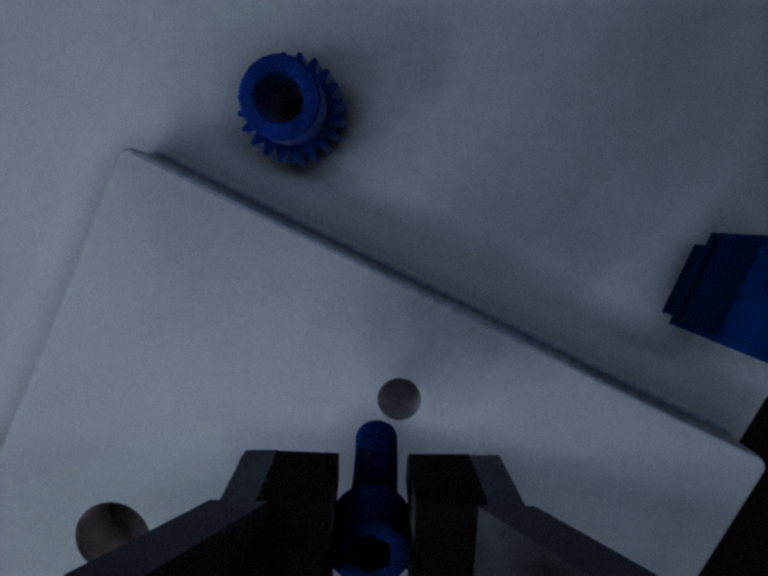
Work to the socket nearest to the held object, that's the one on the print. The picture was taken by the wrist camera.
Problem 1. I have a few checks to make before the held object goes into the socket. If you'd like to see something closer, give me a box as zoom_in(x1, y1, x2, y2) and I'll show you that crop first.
zoom_in(260, 330, 480, 550)
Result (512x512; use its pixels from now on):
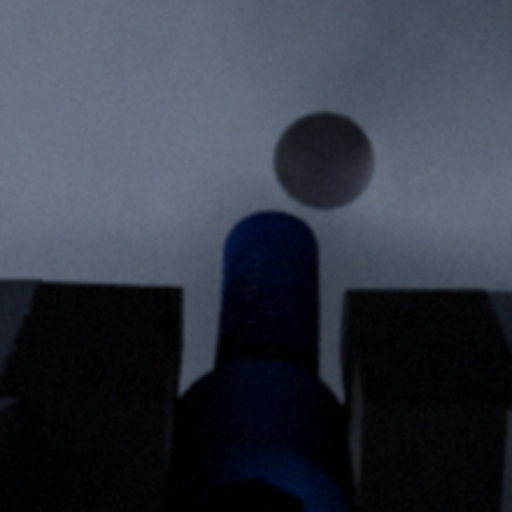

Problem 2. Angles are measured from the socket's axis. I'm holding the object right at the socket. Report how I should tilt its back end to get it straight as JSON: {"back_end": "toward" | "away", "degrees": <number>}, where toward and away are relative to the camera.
{"back_end": "toward", "degrees": 14}

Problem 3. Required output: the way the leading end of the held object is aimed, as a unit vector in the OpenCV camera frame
[0.02, -0.37, 0.93]

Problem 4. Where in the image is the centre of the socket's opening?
(324, 161)

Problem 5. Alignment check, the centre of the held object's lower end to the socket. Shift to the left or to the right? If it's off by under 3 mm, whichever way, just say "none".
Right

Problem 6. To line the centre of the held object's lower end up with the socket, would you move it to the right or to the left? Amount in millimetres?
4 mm right

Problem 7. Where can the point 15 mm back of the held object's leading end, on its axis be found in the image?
(264, 374)

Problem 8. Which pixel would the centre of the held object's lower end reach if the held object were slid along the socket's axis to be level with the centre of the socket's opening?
(278, 197)

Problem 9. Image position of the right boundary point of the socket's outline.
(374, 165)

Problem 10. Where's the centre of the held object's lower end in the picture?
(271, 245)

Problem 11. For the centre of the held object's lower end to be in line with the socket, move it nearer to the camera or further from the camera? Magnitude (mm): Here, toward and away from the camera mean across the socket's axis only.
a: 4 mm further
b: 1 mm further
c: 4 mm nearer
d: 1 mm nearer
c

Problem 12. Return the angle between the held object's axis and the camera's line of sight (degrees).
37
